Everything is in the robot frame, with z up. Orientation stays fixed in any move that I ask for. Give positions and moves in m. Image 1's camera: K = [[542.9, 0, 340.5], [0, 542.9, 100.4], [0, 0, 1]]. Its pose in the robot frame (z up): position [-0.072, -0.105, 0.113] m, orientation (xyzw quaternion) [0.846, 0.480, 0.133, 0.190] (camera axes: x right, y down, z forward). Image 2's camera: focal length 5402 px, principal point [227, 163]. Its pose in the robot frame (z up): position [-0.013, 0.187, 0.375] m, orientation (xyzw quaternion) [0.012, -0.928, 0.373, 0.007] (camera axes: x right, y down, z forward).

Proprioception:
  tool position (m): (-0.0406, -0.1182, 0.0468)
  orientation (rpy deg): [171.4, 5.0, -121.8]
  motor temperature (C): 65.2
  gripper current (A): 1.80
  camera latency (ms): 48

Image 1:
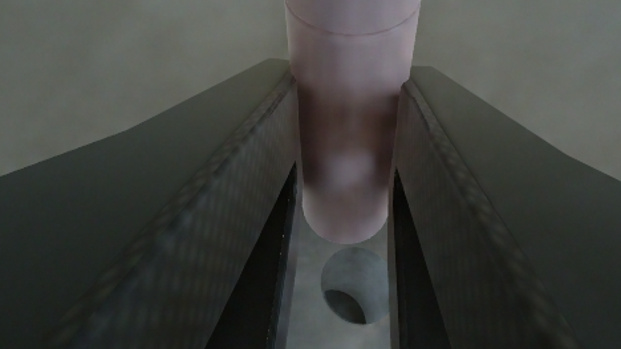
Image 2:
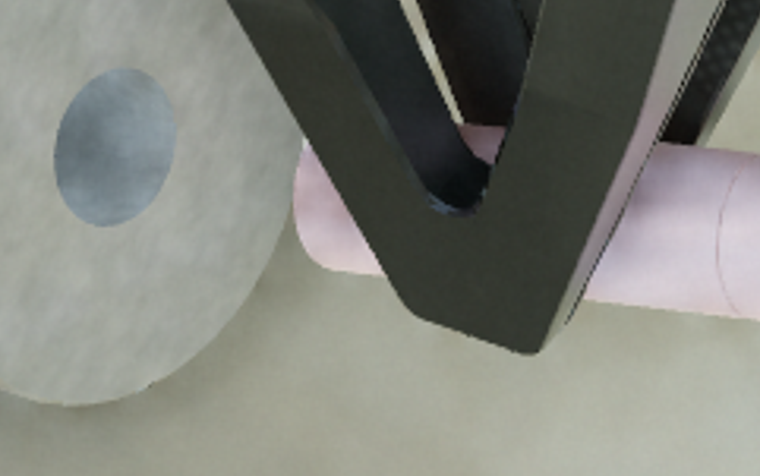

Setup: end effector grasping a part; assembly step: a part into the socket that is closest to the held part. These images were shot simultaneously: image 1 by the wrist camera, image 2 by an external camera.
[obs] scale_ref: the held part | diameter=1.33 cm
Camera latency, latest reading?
48 ms
